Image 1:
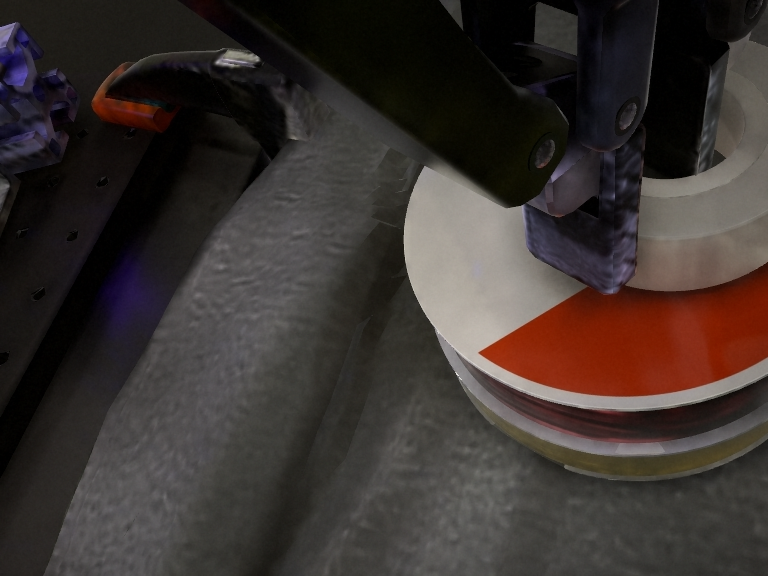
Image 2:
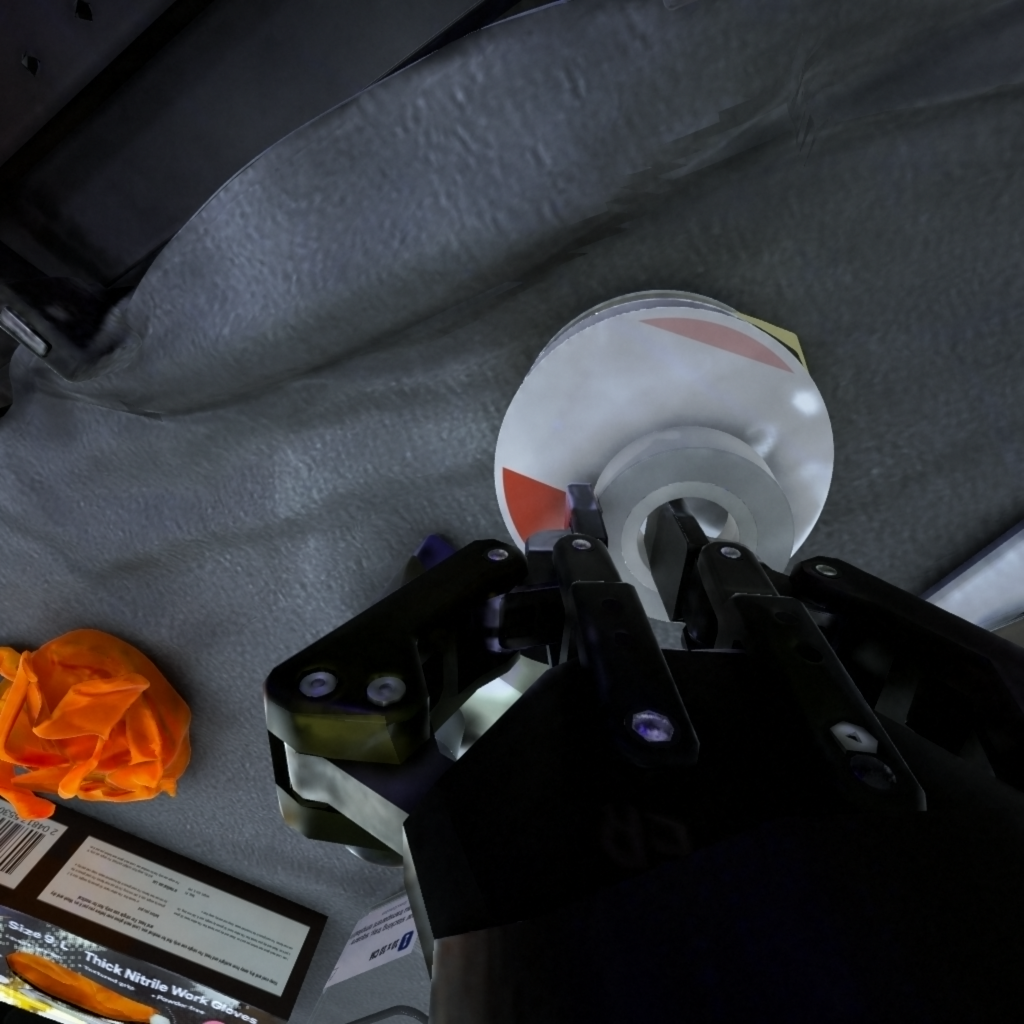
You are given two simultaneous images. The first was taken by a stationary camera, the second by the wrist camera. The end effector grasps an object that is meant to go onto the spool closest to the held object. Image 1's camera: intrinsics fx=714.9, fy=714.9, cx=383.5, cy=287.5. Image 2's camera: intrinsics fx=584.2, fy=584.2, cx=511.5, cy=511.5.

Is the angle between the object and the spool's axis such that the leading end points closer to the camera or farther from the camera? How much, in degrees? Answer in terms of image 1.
Farther, 0.7°

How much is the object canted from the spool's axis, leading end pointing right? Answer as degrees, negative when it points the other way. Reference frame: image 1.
1.3

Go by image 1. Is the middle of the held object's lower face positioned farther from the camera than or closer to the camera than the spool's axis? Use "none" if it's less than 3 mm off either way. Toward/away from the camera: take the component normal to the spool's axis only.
none

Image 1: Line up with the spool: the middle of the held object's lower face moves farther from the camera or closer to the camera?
Closer

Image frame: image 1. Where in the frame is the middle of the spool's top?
(612, 204)

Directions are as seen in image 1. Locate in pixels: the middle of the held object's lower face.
(669, 186)

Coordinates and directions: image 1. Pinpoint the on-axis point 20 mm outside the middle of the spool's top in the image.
(609, 143)

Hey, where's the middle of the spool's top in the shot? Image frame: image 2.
(655, 480)

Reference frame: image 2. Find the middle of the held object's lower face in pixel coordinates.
(681, 512)

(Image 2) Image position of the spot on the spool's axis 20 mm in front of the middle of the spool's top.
(661, 509)

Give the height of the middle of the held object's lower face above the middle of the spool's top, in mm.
2.8 mm

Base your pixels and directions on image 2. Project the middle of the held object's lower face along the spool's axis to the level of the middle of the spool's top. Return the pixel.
(680, 508)

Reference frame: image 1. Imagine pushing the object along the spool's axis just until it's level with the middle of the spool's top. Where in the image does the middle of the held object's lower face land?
(668, 194)

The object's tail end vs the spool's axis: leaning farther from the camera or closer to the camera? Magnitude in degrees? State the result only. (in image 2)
Closer, 1.0°

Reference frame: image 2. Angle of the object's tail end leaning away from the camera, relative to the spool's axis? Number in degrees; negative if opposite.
-1.0
